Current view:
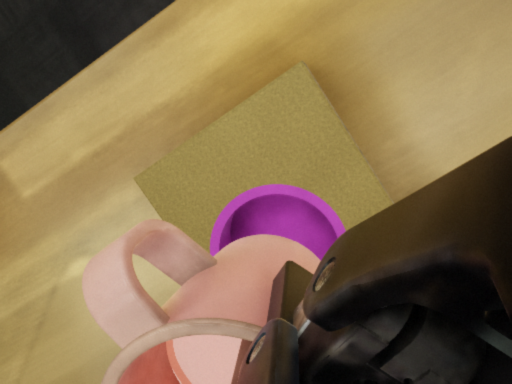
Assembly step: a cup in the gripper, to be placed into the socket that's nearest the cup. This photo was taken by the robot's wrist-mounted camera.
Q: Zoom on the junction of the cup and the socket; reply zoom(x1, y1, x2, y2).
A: zoom(100, 114, 370, 384)
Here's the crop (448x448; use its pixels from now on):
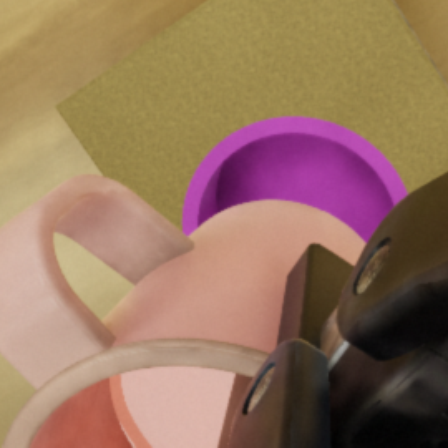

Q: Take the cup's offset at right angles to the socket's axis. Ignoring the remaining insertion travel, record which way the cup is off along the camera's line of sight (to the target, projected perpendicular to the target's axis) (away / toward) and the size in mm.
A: Toward, 5.6 mm

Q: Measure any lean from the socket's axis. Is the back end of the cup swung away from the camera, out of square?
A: Yes

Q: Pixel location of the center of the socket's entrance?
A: (295, 230)

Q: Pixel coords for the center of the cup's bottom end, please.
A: (280, 297)

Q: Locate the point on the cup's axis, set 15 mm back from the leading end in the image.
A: (269, 335)

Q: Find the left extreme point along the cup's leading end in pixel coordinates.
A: (178, 264)

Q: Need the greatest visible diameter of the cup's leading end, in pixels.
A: 217

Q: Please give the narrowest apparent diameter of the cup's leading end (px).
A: 187

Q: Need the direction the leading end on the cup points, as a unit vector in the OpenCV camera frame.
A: [0.18, -0.31, 0.93]

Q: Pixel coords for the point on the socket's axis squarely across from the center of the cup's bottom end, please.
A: (269, 318)

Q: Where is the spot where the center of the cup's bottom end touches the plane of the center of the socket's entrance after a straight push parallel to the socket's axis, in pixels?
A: (304, 214)
